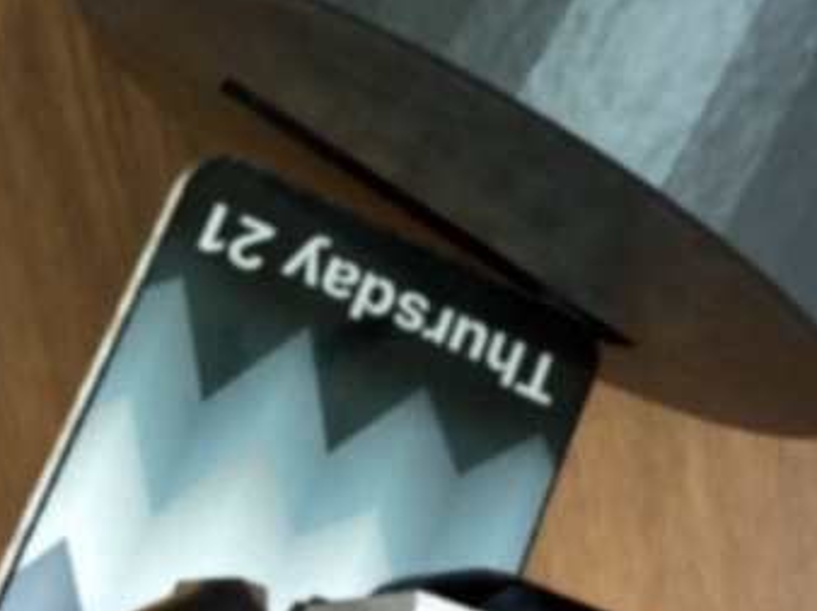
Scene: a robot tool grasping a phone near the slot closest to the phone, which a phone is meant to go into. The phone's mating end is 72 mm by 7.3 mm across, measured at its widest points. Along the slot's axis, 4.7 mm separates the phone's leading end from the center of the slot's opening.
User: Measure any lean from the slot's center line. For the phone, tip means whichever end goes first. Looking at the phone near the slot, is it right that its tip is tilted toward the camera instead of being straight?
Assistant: Yes

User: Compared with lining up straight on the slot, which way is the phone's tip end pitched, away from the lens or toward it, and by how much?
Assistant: Toward the lens, 2°

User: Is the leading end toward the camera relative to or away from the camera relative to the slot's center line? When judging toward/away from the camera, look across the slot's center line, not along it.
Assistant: Toward

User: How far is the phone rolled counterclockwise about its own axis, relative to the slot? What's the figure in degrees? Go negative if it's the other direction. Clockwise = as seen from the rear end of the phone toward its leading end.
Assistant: -2

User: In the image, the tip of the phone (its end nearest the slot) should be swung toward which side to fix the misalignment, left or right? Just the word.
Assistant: right
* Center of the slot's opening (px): [428, 217]
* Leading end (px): [410, 237]
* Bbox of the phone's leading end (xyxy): [215, 143, 601, 323]
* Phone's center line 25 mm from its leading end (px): [347, 389]
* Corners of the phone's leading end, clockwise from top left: [215, 149], [223, 143], [601, 323], [580, 321]
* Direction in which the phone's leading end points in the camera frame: [0.39, -0.90, 0.19]
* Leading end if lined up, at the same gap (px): [413, 243]
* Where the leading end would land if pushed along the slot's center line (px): [426, 211]
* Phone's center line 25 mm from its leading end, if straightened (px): [327, 378]
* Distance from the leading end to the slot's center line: 3.1 mm
